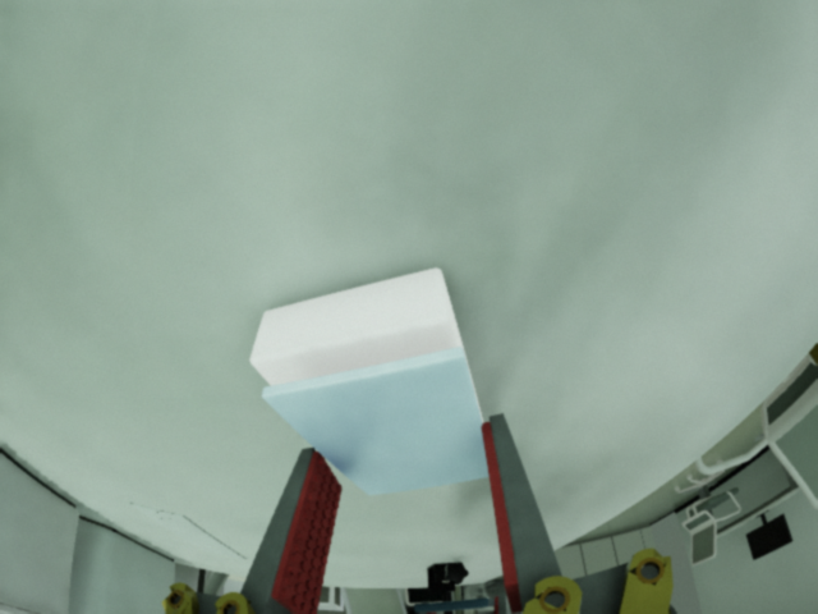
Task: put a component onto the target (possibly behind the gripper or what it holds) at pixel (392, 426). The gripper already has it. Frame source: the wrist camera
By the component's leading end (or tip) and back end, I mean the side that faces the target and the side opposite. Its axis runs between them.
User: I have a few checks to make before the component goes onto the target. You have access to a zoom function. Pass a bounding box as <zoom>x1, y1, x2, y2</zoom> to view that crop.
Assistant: <zoom>170, 80, 680, 590</zoom>
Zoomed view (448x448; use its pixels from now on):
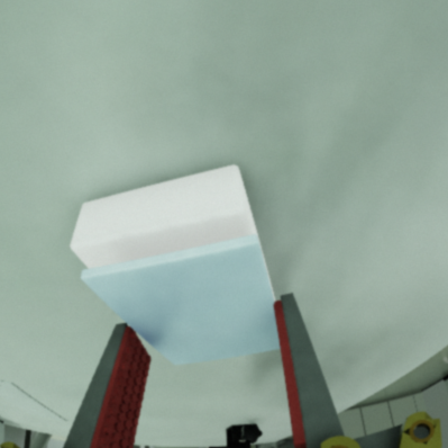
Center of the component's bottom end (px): x=203, y=316
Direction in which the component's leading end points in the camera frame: [-0.06, -0.69, 0.73]
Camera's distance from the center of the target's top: 15.4 cm

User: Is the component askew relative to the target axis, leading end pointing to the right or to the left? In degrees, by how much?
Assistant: 1 degree left
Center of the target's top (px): x=195, y=304
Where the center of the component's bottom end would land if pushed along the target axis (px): x=202, y=285

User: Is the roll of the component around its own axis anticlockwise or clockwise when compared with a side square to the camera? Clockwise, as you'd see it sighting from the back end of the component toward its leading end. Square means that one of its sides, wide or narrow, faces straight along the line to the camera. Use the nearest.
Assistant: Anticlockwise
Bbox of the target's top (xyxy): [66, 208, 281, 351]
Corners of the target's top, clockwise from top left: x=66, y=247, x=245, y=208, x=281, y=335, x=169, y=351

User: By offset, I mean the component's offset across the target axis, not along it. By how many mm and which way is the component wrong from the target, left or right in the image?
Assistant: 3.0 mm right
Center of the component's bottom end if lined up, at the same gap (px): x=196, y=333
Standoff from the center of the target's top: 14.3 mm

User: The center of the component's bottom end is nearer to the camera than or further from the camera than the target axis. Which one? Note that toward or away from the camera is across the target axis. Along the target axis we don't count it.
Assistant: Nearer

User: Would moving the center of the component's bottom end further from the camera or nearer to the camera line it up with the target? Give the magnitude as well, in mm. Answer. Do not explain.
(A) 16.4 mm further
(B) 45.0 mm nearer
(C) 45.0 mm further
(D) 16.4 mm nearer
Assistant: A
